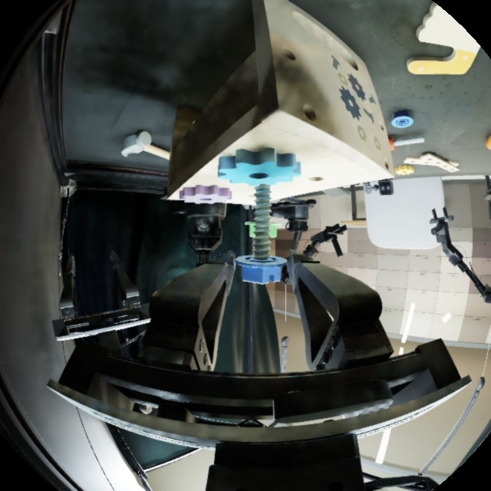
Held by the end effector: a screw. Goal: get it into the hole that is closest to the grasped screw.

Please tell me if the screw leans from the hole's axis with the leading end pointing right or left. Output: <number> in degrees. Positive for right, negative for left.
2
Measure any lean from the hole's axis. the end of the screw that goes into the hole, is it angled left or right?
right
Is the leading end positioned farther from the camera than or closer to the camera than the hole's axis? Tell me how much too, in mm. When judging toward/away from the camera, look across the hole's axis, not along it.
Can't tell exactly from this view: probably between 4 mm closer and 6 mm farther. A closer look or another angle would help.
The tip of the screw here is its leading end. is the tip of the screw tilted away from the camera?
no
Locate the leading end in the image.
[262, 186]
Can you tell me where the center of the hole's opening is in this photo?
[259, 176]
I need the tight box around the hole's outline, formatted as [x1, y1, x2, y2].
[248, 173, 269, 178]
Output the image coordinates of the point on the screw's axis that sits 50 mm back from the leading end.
[260, 264]
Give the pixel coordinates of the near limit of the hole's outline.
[258, 173]
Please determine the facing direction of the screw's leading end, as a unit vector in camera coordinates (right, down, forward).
[0.02, -0.99, -0.12]
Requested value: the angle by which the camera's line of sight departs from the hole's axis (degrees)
73 degrees
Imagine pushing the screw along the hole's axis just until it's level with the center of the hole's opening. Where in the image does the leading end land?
[262, 176]
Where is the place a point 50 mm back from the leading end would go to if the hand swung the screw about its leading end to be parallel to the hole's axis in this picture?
[263, 265]
